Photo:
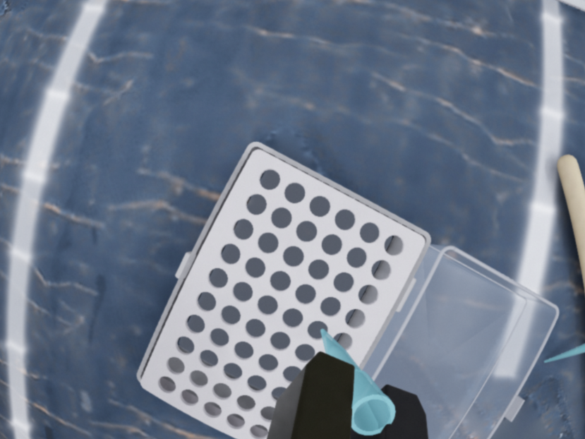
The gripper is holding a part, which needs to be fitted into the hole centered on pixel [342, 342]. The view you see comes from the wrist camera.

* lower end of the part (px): [322, 330]
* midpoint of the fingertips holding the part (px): [354, 386]
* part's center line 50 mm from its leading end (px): [351, 379]
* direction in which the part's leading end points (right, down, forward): [-0.15, 0.12, 0.98]
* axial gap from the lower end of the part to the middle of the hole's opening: 1.6 mm
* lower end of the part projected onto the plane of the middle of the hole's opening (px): [322, 329]
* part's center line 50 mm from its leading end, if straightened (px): [334, 389]
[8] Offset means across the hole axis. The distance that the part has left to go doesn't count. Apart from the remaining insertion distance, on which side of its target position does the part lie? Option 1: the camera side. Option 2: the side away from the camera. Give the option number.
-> 1
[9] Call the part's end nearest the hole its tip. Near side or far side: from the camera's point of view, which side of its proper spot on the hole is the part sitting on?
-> Near side
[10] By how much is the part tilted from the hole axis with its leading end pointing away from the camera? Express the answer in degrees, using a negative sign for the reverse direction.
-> 1
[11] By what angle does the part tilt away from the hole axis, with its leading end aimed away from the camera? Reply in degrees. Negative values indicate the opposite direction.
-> 1
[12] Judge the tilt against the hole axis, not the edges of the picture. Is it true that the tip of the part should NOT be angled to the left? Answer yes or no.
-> yes
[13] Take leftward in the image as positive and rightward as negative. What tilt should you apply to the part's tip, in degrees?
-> -5°
